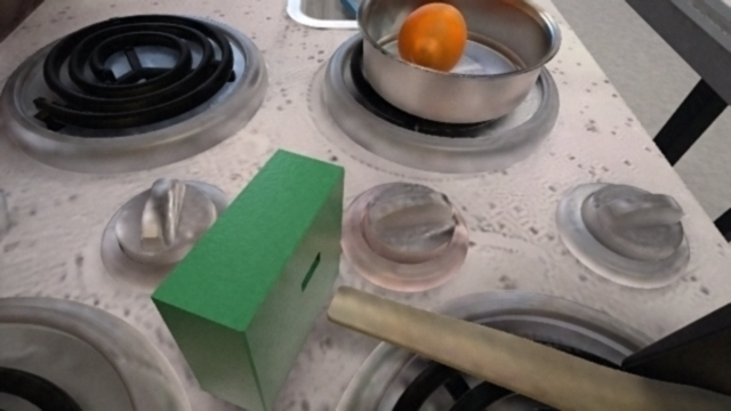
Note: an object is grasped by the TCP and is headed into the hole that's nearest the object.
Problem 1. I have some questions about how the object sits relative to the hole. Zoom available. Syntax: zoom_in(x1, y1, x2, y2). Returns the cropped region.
zoom_in(220, 180, 450, 410)
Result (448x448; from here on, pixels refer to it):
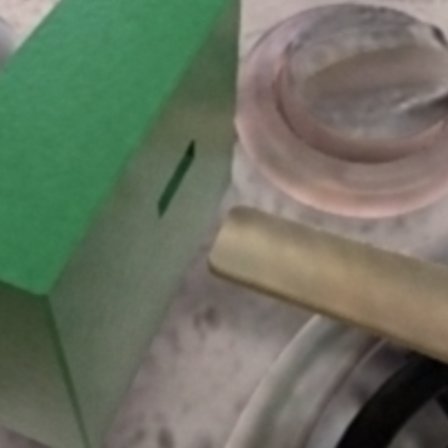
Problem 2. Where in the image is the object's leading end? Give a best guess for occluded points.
(220, 236)
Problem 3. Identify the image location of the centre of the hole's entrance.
(177, 178)
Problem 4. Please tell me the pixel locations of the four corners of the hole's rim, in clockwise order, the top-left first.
(194, 137), (194, 157), (159, 221), (158, 201)
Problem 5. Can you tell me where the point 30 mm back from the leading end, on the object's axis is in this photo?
(425, 310)
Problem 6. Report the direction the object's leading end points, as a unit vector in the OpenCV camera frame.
[-0.94, -0.29, 0.20]
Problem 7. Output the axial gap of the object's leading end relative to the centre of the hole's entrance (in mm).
9.8 mm
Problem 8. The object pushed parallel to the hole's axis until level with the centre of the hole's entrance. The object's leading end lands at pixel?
(157, 213)
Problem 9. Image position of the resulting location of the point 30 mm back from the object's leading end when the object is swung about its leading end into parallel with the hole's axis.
(425, 309)
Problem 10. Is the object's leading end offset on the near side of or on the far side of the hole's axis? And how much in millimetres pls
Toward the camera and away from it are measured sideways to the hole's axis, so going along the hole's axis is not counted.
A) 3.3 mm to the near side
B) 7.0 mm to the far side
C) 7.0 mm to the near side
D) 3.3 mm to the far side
A
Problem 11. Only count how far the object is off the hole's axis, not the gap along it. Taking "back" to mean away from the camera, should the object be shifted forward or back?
back
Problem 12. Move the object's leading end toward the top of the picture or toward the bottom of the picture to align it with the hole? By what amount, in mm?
Up, 5.8 mm
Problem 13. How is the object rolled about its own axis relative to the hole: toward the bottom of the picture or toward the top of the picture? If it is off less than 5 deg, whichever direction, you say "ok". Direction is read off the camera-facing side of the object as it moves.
Down
